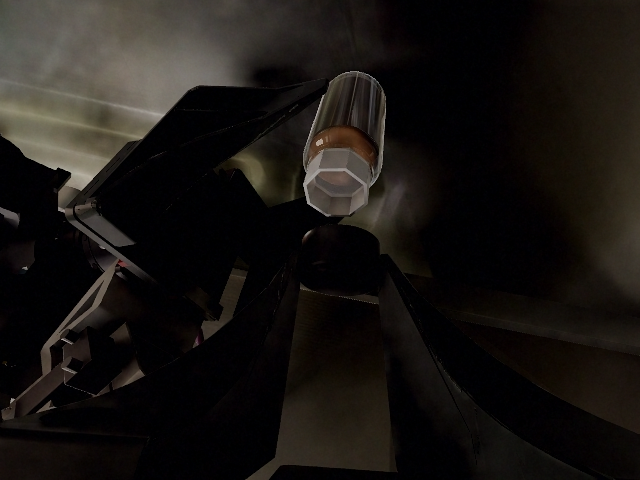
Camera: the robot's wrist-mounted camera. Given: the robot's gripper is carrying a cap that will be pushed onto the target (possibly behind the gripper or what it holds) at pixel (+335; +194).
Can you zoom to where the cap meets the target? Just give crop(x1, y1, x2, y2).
crop(240, 140, 430, 330)
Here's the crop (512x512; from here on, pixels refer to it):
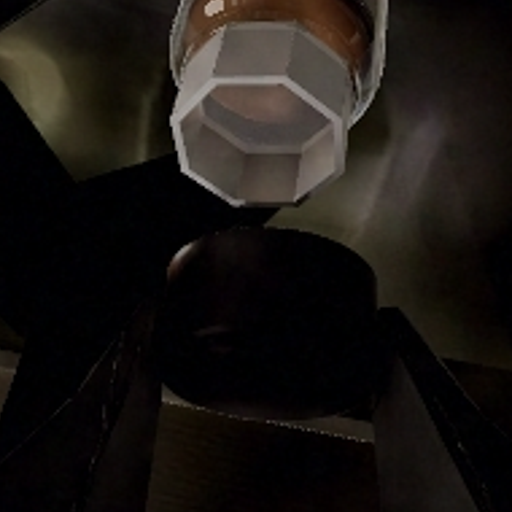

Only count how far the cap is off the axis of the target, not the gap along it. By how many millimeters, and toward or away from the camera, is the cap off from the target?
16.6 mm away from the camera.

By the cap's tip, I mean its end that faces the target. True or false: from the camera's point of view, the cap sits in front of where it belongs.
False

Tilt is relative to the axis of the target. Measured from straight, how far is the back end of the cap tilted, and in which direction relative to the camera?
9°, away from the camera

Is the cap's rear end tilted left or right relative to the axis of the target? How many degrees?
right, 4°

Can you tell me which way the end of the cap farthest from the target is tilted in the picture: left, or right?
Right

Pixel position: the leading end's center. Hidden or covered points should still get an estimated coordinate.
x=271, y=283

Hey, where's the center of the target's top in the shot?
x=258, y=147

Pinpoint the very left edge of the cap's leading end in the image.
x=167, y=272

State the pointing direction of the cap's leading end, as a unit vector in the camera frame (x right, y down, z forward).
[0.10, -0.86, 0.51]

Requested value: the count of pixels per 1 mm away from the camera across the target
4.3

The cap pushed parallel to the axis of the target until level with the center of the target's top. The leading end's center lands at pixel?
x=282, y=219
